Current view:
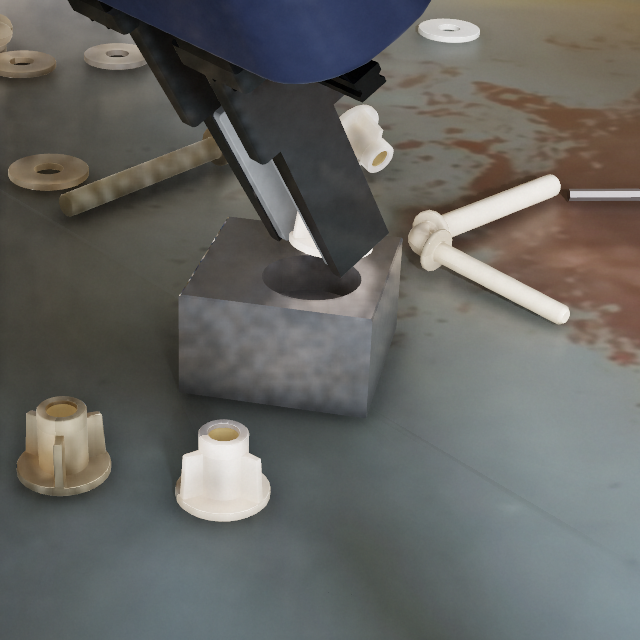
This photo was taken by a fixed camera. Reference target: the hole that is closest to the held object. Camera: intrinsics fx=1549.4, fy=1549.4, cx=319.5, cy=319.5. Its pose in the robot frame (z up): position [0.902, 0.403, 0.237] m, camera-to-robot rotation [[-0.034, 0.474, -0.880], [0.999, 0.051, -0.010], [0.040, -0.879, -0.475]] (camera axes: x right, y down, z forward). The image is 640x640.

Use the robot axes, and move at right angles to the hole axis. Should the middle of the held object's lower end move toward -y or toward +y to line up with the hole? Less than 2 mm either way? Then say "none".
-y
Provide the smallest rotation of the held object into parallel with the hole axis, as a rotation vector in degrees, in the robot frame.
[5, 6, 0]
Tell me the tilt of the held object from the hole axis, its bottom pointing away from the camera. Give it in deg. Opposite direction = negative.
-5.5
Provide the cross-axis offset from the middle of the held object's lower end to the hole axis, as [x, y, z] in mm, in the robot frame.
[10.1, -4.7, 0.0]
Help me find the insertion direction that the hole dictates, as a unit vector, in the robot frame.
[0.00, 0.00, -1.00]
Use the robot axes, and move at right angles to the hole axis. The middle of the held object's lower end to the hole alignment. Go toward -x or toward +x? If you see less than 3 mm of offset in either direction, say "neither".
+x
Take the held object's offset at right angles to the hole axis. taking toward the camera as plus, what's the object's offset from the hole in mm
-10 mm
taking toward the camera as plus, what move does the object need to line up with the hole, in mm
+10 mm
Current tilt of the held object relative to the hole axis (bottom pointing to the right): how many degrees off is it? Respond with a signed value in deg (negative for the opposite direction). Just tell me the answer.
-5.0
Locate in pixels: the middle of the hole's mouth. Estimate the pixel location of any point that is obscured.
(311, 277)
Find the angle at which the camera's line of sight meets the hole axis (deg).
63.2
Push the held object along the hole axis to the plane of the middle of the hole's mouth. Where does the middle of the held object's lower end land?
(329, 262)
